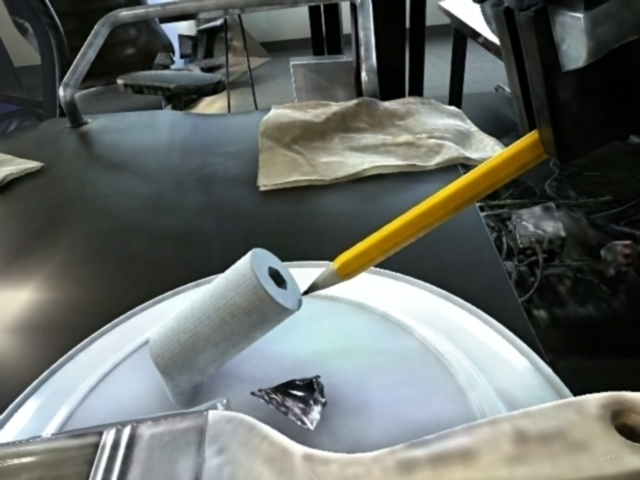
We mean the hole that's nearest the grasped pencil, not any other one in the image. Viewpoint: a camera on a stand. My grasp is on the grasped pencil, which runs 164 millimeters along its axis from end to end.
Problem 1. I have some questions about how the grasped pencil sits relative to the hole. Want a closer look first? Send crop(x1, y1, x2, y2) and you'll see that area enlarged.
crop(260, 200, 410, 350)
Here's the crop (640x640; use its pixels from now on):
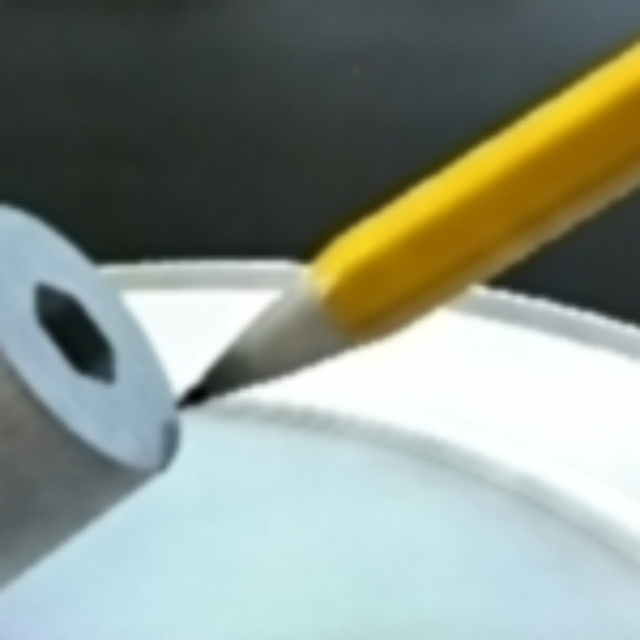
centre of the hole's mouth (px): (75, 333)
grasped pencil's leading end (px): (178, 406)
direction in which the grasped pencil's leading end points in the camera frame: [-0.81, 0.54, 0.23]
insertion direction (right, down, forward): [-0.76, 0.59, 0.27]
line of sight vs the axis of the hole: 67°
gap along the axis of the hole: 1 mm
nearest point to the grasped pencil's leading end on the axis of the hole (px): (83, 327)
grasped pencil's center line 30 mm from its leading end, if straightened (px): (527, 146)

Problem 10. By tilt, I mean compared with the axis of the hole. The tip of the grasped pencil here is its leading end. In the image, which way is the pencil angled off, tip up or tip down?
Tip up

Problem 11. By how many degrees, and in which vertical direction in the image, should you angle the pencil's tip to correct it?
4° down

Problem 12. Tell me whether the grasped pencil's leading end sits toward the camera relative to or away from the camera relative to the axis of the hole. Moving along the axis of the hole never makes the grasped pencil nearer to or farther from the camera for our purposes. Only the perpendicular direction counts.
away

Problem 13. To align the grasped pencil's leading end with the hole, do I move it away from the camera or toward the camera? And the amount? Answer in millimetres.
toward, 5 mm

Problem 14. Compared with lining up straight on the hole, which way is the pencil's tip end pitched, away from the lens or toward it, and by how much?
Toward the lens, 3°

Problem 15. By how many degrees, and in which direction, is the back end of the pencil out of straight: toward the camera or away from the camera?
3°, away from the camera
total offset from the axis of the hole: 10 mm
